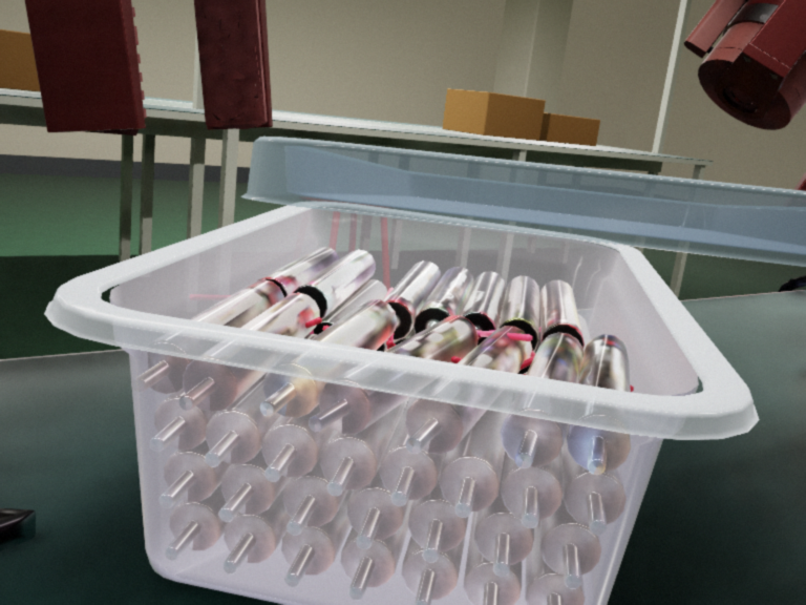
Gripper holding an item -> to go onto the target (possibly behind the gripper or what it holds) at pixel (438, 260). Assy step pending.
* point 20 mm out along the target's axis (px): (448, 183)
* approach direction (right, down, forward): [-0.11, 0.96, 0.25]
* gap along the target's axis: 12.6 mm

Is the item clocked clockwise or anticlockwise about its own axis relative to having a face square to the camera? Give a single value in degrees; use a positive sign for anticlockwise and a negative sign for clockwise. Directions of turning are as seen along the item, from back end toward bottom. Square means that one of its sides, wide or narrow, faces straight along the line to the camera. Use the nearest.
3
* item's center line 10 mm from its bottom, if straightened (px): (570, 185)

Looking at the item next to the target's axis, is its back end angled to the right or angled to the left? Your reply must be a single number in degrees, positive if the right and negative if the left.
-1

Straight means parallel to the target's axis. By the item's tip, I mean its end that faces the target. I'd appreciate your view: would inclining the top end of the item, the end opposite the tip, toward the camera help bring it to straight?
Yes

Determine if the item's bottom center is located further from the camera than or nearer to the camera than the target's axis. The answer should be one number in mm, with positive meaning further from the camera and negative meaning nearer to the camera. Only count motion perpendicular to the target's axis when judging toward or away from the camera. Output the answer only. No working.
9.2

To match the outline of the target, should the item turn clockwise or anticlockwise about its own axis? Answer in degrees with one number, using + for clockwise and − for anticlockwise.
0
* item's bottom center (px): (564, 223)
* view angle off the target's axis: 79°
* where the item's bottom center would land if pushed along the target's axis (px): (556, 270)
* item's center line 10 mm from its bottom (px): (569, 185)
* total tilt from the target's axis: 6°
